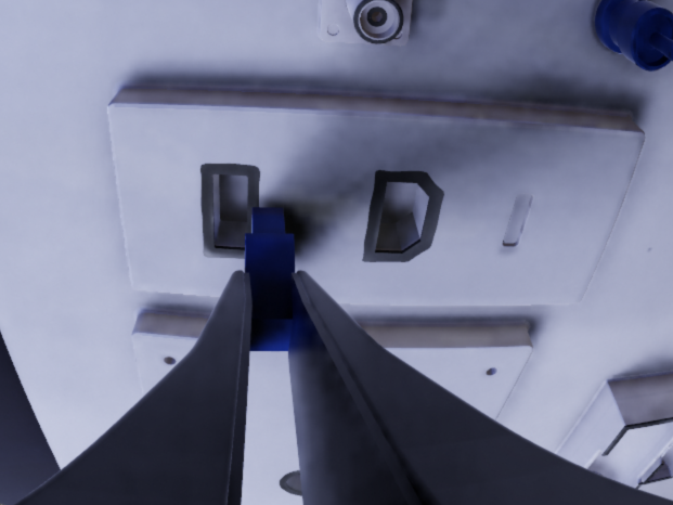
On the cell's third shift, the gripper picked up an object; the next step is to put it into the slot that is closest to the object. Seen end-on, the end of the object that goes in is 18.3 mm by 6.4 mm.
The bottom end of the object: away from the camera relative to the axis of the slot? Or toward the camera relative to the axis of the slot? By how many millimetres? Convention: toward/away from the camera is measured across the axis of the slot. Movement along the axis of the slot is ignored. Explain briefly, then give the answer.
Leading end at [266, 240], slot at [230, 213]
Gap along the axis ≈ 1.1 mm
Pushed straight in, it lands at [266, 237]
Its miss has a component of 18.3 px away from the camera
Scale that way ≈ 3.73 px/mm
Offset = 18.3 / 3.73 = 4.9 mm
Answer: Away, 4.9 mm
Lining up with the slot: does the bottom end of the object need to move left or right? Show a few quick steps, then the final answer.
Leading end at [266, 240], slot at [230, 213]
Gap along the axis ≈ 1.1 mm
Pushed straight in, it lands at [266, 237]
Its miss has a component of 39.1 px right
Scale that way ≈ 4.64 px/mm
Offset = 39.1 / 4.64 = 8.4 mm
Answer: Left
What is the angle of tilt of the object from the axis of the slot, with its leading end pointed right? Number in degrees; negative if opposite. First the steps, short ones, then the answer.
Leading end at [266, 240]
20 mm back along its center line: [268, 310]
If it were straight, that would be at [260, 304]
The difference has a component of 9.3 px right
At about 5.29 px/mm, that's 9.3 / 5.29 = 1.8 mm
Its tail end leans asin(1.8 / 20) = 5° that way, so its leading end points left
Answer: -5
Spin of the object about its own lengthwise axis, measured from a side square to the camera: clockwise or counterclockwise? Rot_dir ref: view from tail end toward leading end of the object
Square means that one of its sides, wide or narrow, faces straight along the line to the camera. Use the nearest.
Clockwise
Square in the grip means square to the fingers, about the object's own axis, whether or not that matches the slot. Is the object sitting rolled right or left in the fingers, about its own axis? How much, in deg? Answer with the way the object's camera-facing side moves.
0°
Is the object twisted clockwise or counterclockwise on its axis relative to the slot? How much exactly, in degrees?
0°
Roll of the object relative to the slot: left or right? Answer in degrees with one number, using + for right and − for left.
0
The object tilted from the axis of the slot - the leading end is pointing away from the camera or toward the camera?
Toward
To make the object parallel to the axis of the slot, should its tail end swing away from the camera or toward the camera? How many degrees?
Toward, 4°
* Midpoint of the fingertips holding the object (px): [265, 285]
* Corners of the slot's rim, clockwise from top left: [211, 173], [248, 175], [247, 250], [213, 248]
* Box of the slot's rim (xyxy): [211, 173, 248, 250]
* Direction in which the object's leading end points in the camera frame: [0.03, -0.56, 0.83]
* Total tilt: 7°
